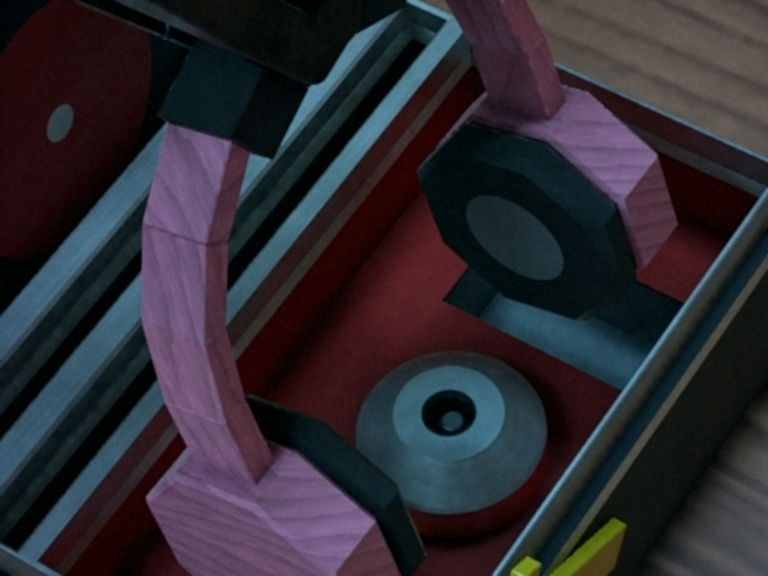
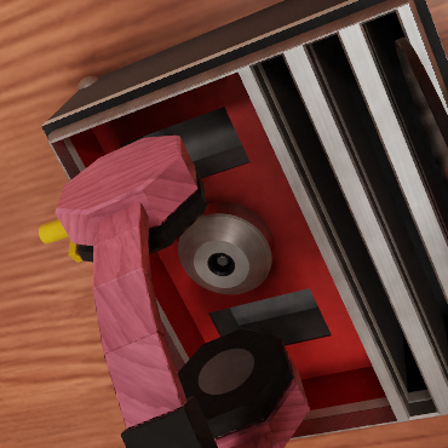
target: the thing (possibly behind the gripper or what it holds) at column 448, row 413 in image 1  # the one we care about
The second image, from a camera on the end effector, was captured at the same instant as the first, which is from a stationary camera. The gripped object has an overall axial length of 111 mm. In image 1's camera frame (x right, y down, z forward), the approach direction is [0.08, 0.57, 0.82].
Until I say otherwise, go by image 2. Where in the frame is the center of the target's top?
(221, 264)

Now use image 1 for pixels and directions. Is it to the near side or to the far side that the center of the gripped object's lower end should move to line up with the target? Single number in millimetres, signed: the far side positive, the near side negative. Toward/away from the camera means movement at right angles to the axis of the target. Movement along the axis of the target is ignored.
12.4

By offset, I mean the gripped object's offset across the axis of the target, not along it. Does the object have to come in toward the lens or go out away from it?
out

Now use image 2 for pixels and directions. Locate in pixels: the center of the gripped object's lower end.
(186, 268)

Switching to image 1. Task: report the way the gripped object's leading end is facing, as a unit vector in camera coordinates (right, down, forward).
[0.28, 0.68, 0.68]

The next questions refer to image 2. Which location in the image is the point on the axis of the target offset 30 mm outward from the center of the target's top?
(206, 313)

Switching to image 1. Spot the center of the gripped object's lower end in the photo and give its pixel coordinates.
(452, 432)

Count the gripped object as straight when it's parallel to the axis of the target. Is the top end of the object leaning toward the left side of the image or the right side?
Left side

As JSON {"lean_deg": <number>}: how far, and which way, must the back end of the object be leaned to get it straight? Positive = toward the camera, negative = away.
{"lean_deg": 11}

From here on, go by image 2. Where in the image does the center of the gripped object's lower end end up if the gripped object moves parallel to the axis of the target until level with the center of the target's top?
(193, 249)

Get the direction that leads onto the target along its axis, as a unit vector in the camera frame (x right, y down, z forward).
[0.24, -0.38, 0.89]

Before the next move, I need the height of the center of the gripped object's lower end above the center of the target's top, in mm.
12.5 mm

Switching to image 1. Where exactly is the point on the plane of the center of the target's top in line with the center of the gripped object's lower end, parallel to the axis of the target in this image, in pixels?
(456, 466)

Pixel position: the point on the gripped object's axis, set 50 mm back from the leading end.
(378, 251)

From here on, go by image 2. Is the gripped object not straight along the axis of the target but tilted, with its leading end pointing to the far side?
Yes

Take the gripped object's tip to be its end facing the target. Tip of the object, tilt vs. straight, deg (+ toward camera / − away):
-9°
